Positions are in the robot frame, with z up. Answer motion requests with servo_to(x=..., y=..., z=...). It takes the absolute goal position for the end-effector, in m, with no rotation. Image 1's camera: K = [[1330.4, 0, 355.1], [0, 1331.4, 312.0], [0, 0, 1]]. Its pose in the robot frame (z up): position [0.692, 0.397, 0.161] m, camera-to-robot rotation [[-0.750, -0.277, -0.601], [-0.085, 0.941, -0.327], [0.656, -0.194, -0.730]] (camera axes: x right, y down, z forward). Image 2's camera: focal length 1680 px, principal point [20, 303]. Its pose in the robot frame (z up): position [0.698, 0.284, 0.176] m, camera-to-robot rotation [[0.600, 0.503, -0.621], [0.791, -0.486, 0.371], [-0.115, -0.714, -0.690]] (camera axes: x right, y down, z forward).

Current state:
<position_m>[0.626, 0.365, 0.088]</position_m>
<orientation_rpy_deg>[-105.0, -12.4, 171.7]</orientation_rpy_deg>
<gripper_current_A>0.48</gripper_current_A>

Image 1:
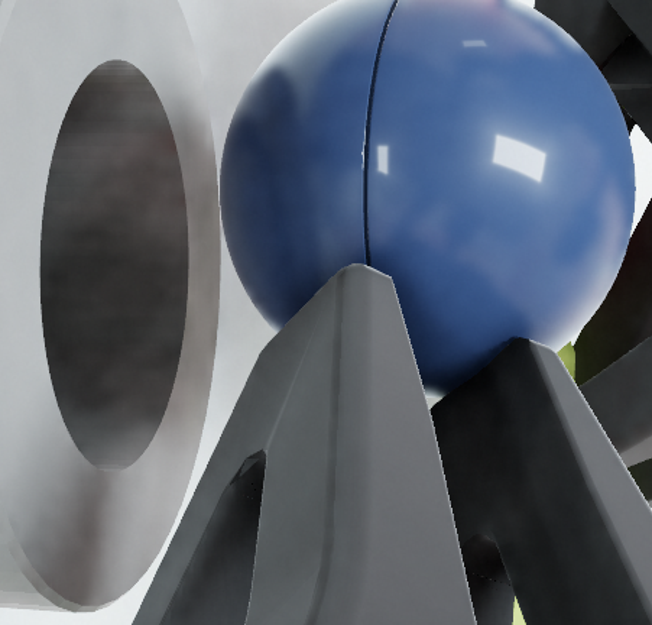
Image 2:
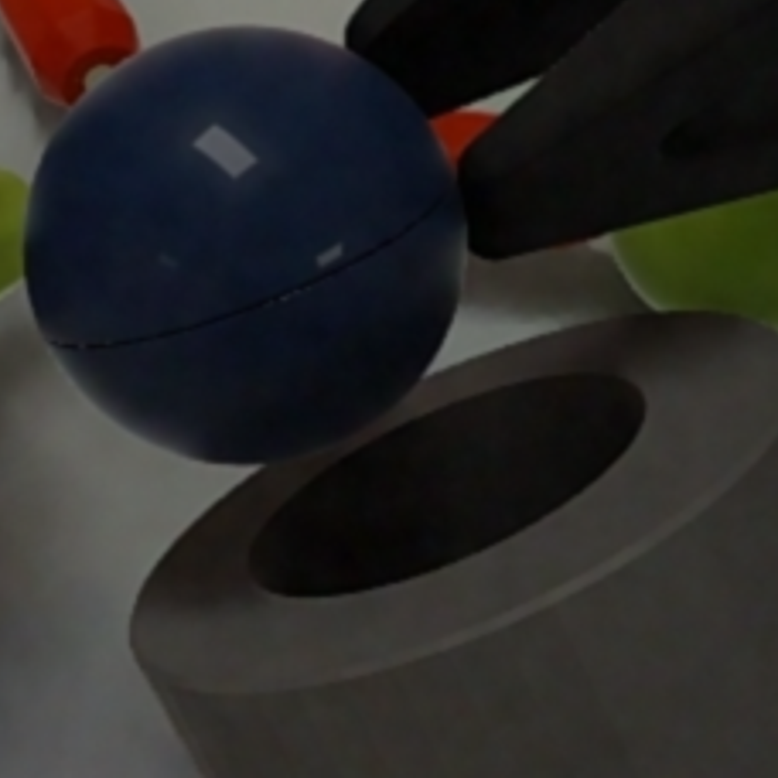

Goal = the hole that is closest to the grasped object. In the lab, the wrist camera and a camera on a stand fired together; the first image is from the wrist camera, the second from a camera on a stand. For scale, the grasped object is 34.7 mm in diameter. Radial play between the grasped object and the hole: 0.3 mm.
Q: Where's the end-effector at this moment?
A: [0.626, 0.365, 0.088]
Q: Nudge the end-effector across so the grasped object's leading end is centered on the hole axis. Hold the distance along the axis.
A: servo_to(x=0.627, y=0.373, z=0.089)
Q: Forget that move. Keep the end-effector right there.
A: servo_to(x=0.626, y=0.365, z=0.088)
